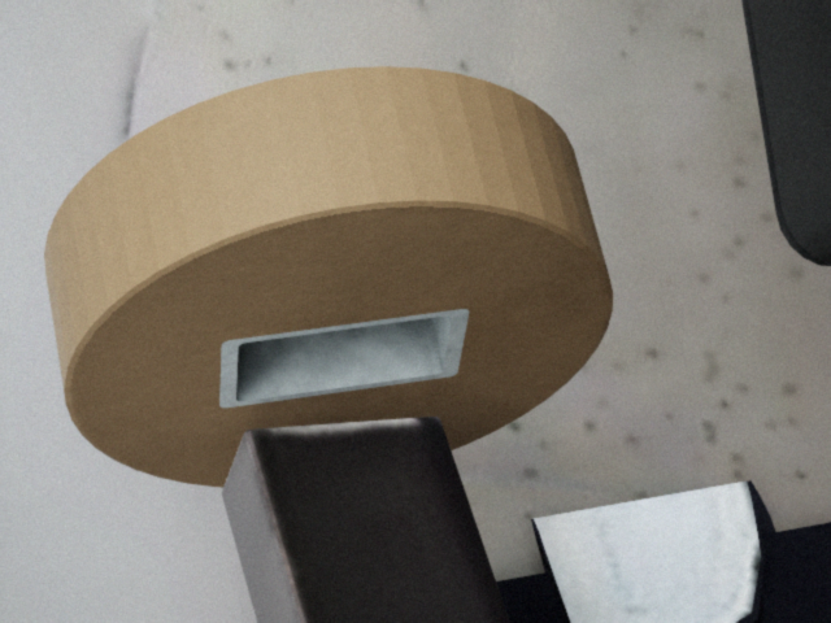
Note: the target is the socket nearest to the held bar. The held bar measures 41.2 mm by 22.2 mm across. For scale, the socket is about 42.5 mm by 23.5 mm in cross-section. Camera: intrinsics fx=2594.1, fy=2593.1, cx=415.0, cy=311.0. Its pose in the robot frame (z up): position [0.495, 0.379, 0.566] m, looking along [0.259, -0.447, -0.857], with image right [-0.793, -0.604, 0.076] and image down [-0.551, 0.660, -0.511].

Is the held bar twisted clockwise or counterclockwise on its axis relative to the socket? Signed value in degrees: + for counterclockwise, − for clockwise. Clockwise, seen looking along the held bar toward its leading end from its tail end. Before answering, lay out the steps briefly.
Across its leading end, its midline runs from (230, 460) to (425, 445)
Matched to the socket, that would run from (228, 473) to (429, 432)
So it's rolled about 13° clockwise
Answer: -13

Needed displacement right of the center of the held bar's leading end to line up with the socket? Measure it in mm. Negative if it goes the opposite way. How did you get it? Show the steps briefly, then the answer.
Leading end at (329, 452), socket at (342, 359)
Gap along the axis ≈ 15.8 mm
Pushed straight in, it lands at (315, 384)
Its miss has a component of 32.1 px left
Scale that way ≈ 5.01 px/mm
Offset = 32.1 / 5.01 = 6.4 mm
Answer: 6.4

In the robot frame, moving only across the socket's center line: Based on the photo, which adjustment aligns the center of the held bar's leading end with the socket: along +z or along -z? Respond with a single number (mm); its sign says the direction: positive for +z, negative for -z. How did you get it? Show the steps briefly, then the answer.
Move right ≈ 6.4 mm, along [-0.65, -0.74, 0.15]
Move to the far side ≈ -7.8 mm, along [-0.10, -0.11, -0.99]
z: 6.4 × 0.15 + -7.8 × -0.99 = 8.7 mm
Answer: 8.7

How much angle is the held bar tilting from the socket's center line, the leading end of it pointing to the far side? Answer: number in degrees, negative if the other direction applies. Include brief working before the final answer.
Leading end at (329, 452)
30 mm back along its center line: (369, 580)
If it were straight, that would be at (358, 589)
The difference has a component of 5.5 px to the near side
At about 2.1 px/mm, that's 5.5 / 2.1 = 2.6 mm
Its tail end leans asin(2.6 / 30) = 5° that way, so its leading end points to the far side
Answer: 5

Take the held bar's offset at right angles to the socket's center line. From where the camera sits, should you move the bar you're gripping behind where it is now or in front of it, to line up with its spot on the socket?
In front

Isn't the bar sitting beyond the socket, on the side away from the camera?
Yes

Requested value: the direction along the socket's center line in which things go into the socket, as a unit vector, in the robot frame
[0.75, -0.66, 0.00]

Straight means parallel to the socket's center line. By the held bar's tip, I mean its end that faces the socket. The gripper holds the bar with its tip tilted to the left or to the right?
The tip is tilted to the left.

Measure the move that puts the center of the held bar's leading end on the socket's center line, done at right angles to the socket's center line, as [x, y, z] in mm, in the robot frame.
[-3.4, -3.9, 8.7]

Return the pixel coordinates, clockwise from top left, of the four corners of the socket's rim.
(238, 343), (452, 314), (441, 373), (236, 402)

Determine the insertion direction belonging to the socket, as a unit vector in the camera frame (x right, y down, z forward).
[-0.20, -0.85, 0.49]

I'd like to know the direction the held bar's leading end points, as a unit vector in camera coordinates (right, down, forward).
[-0.27, -0.78, 0.56]
